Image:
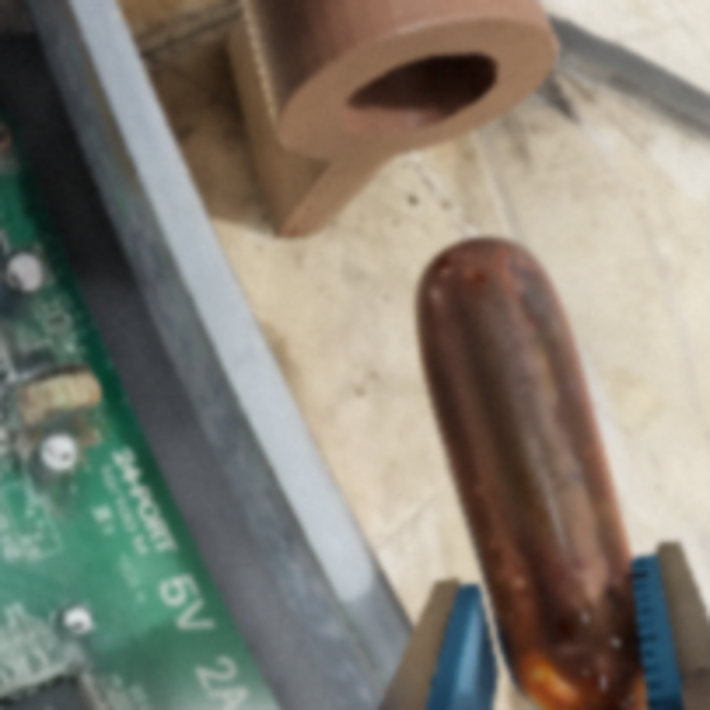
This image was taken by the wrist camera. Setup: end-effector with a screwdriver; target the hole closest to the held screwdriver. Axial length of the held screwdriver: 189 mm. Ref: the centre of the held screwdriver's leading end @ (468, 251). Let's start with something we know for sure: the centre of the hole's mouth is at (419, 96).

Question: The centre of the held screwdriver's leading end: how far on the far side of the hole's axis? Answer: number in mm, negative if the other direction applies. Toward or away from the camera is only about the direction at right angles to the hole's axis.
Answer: 5
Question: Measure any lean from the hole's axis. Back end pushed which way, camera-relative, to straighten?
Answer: Away from the camera.
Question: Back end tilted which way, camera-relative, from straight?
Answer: Toward the camera.
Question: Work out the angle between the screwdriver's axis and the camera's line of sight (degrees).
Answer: 63°
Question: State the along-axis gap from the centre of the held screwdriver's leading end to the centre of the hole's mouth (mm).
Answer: 27 mm
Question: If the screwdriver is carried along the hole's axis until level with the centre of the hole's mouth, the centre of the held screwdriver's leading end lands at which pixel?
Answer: (421, 108)
